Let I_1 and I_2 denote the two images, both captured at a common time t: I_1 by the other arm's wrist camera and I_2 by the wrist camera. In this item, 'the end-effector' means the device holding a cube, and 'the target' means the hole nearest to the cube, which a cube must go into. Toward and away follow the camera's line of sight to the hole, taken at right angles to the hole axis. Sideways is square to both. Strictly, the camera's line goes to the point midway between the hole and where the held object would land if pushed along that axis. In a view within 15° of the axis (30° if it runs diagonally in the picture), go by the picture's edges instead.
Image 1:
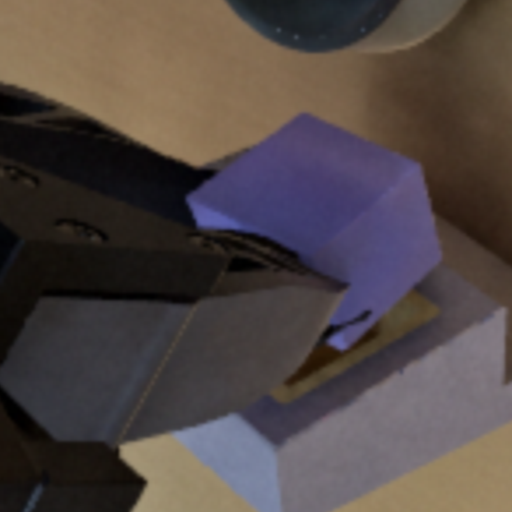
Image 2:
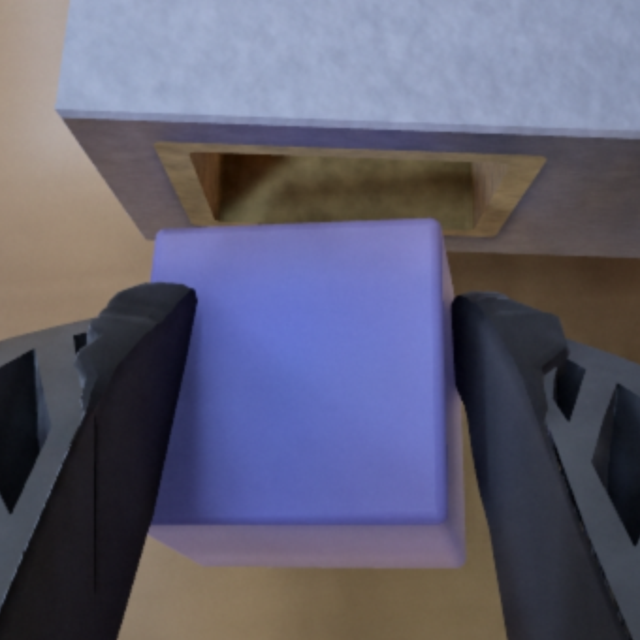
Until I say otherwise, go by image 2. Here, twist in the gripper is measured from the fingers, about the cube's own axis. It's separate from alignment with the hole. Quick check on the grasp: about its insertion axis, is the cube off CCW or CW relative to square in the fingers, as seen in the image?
CCW
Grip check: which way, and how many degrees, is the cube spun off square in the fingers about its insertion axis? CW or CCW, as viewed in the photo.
CCW 10°
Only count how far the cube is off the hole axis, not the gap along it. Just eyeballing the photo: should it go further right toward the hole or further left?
It should go further right.
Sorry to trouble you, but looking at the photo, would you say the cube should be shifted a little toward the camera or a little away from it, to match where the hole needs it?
toward
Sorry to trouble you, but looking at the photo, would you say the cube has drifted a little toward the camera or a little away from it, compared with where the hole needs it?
away
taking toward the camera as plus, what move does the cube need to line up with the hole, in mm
+5 mm
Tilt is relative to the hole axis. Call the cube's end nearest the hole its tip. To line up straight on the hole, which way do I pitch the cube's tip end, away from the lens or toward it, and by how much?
Toward the lens, 11°
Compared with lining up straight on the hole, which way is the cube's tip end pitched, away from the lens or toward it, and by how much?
Away from the lens, 11°
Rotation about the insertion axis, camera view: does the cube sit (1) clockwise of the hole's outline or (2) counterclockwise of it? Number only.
2
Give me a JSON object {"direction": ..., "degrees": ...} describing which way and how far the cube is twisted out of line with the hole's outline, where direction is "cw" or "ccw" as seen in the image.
{"direction": "ccw", "degrees": 10}
